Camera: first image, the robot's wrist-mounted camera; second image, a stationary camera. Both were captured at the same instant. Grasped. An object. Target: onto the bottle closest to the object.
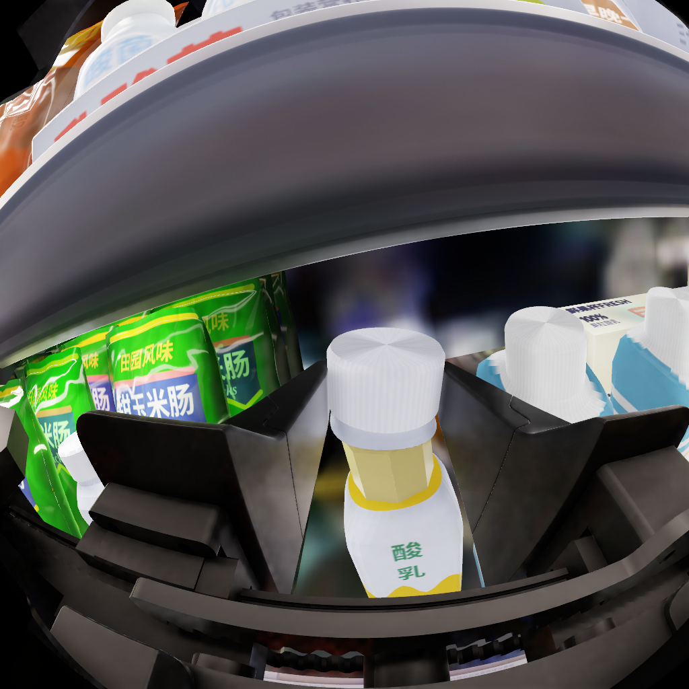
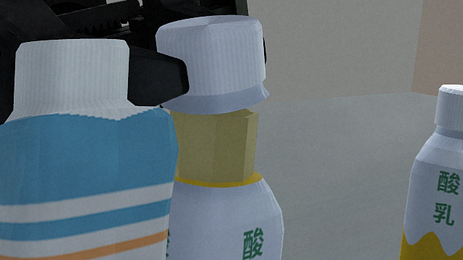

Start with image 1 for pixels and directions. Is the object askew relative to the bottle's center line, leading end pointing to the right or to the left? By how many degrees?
Left, 12°

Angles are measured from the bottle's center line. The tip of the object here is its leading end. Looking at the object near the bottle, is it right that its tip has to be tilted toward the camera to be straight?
Yes

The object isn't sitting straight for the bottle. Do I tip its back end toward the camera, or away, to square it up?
Away

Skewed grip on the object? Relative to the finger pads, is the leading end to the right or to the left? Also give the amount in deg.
0°

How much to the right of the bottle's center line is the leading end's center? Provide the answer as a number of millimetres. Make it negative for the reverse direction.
0.3
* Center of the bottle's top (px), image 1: [384, 427]
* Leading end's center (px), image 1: [382, 416]
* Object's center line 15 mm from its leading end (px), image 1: [385, 377]
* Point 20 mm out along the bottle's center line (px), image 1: [373, 376]
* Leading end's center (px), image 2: [215, 98]
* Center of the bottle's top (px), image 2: [214, 110]
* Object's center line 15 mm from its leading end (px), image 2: [211, 56]
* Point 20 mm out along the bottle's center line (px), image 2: [219, 54]
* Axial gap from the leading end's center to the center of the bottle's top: 4.3 mm
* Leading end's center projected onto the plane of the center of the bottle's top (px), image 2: [214, 110]
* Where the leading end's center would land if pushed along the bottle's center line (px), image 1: [385, 427]
